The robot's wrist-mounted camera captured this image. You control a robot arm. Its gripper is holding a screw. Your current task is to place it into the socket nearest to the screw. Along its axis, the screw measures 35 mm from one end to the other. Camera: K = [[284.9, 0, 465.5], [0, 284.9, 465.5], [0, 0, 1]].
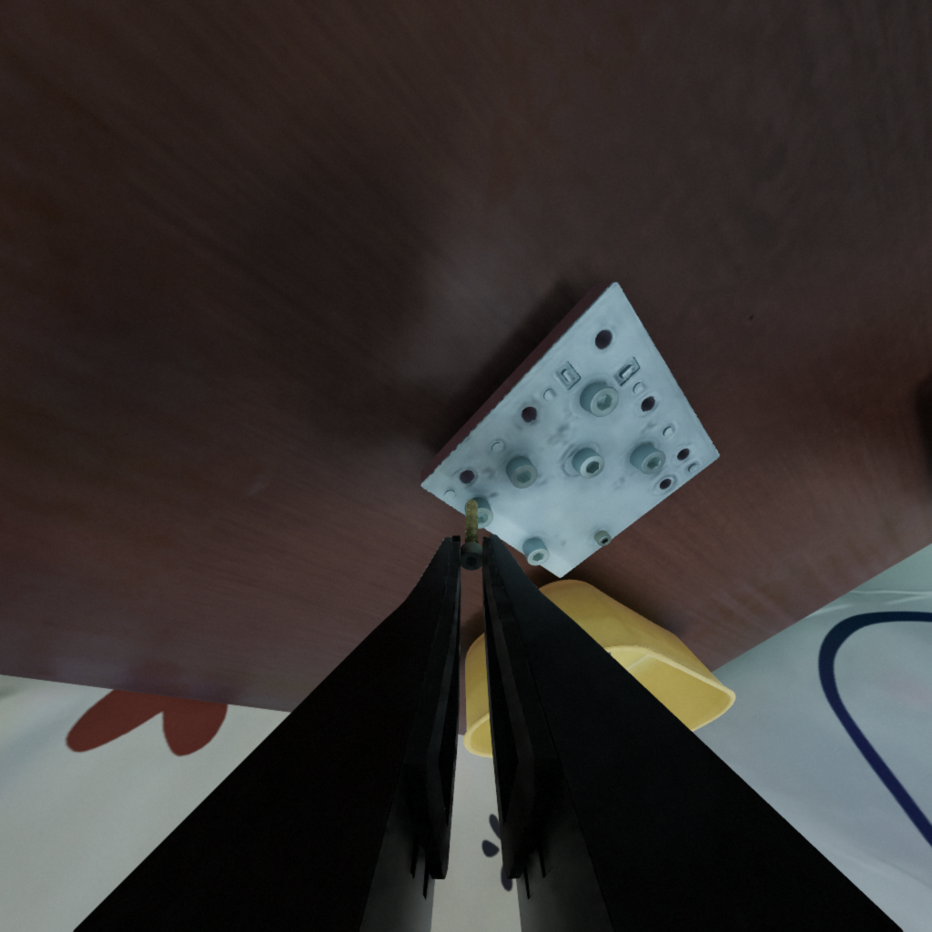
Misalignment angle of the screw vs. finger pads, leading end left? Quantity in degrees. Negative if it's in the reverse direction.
-1
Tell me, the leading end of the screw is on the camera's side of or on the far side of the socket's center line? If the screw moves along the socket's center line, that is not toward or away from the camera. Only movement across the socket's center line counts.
far side
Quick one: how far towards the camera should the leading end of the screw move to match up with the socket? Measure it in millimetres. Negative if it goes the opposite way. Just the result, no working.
6.9
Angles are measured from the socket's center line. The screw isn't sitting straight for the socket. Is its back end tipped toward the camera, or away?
Toward
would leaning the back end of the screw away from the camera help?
yes
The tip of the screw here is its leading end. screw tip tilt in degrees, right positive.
9
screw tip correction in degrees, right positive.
-9
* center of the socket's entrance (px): (467, 476)
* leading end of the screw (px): (472, 502)
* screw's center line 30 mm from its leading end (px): (471, 550)
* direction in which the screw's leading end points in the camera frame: [0.02, -0.44, 0.90]
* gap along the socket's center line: 10.4 mm
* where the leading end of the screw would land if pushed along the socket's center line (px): (468, 489)
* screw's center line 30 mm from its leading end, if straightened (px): (486, 553)
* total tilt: 11°
